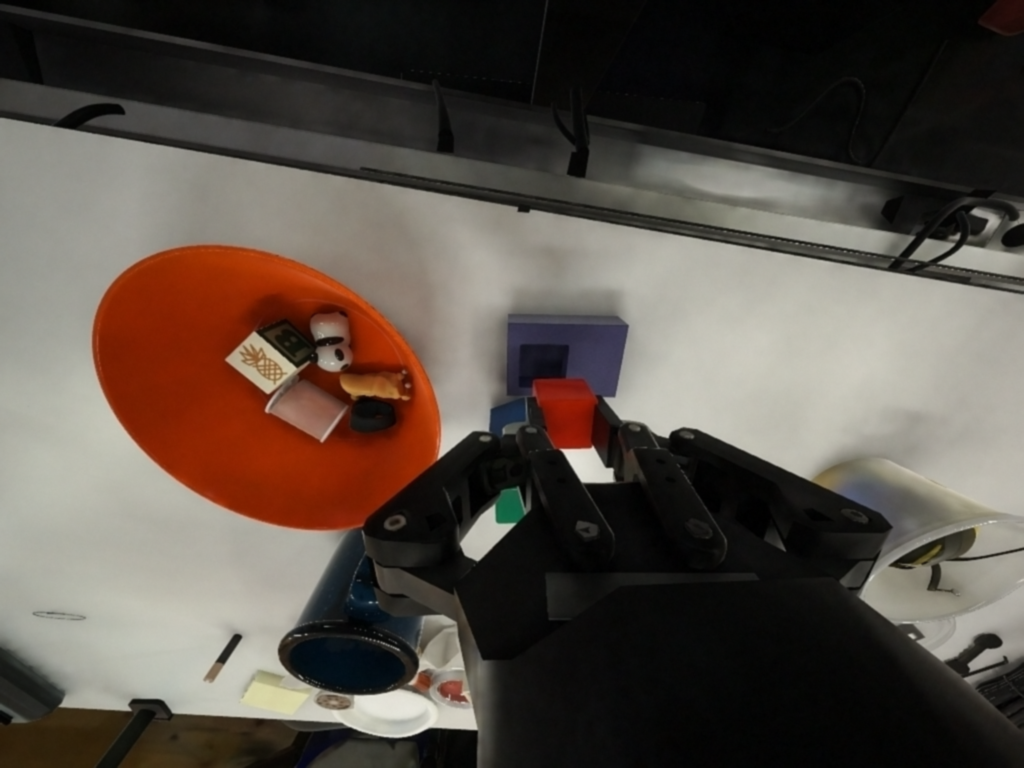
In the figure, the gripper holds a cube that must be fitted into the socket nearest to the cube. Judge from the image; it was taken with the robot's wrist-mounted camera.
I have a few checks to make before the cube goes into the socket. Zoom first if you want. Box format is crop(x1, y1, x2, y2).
crop(490, 310, 650, 470)
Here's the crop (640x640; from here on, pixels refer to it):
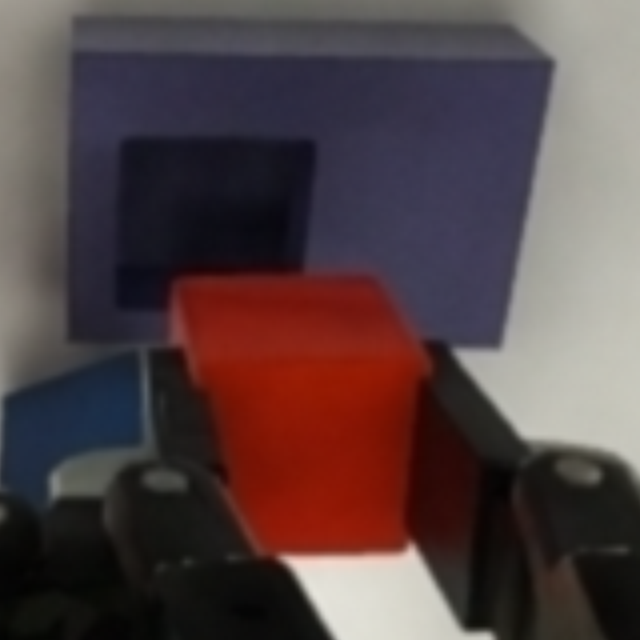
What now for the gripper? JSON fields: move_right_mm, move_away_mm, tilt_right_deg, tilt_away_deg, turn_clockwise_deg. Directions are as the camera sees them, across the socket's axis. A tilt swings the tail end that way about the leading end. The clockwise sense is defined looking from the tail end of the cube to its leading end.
{"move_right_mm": -3.3, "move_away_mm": -11.7, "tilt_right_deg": -2, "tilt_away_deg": 4, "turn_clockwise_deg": 1}
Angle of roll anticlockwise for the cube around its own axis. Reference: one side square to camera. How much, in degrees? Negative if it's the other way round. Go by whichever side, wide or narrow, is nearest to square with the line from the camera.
-21.2
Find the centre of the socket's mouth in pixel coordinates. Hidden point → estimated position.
[212, 227]
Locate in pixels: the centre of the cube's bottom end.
[269, 364]
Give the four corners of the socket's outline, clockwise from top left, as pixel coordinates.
[119, 135], [318, 139], [299, 313], [113, 310]
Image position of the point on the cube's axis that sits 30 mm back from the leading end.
[307, 466]
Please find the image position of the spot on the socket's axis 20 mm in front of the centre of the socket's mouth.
[225, 280]
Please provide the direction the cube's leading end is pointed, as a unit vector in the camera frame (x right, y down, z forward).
[-0.03, -0.38, 0.92]
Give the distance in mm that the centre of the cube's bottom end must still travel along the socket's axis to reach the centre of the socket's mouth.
27.3 mm
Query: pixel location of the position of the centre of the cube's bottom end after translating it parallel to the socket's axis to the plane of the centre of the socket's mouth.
[247, 284]
